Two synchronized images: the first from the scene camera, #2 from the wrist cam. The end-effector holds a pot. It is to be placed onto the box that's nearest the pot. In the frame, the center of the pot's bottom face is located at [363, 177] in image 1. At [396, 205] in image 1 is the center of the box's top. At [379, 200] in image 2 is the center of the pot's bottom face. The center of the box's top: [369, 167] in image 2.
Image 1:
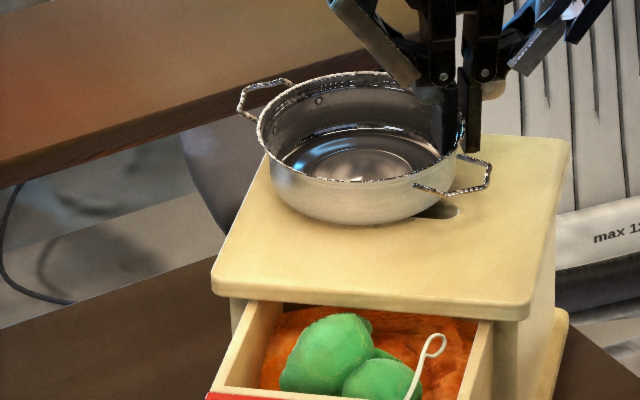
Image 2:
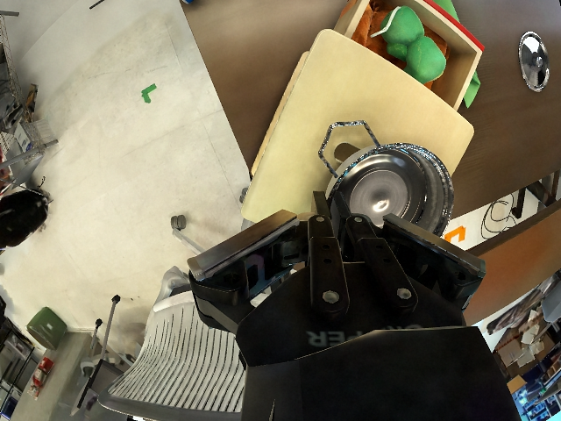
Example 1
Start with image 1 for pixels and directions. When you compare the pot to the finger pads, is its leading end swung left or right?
right
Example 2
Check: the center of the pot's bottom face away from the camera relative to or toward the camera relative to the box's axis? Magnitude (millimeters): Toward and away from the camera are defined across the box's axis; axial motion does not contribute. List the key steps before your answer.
Image 1: leading end at [363, 177], box at [396, 205]
Image 2: leading end at [379, 200], box at [369, 167]
Let g be the gap along the axis, d the offset away from image 1's camera, and s the offset to the right in image 1
s ≈ -15.7 mm
In image 1 it looks 13.6 mm out along the axis: 0.86 g + 0.51 d = 13.6
In image 2 it looks 12.6 mm across the axis (down is positive): 0.89 d + 0.45 s = 12.6
Solving: g = 2.7 mm, d = 22.1 mm
Final answer: away, 22.1 mm
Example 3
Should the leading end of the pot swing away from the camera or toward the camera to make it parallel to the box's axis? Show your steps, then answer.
Leading end at [363, 177]
30 mm back along its center line: [361, 125]
If it were straight, that would be at [361, 123]
The difference has a component of 1.4 px toward the camera
At about 1.02 px/mm, that's 1.4 / 1.02 = 1.4 mm
Its tail end leans asin(1.4 / 30) = 3° that way, so its leading end points away from the camera
Final answer: toward
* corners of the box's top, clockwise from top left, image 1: [280, 118], [572, 139], [528, 304], [206, 276]
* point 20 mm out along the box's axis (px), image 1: [395, 168]
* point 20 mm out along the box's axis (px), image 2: [379, 177]
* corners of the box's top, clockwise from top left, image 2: [323, 24], [477, 129], [388, 270], [237, 216]
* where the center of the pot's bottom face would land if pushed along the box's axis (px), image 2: [378, 198]
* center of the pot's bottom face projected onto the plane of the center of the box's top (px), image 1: [363, 182]
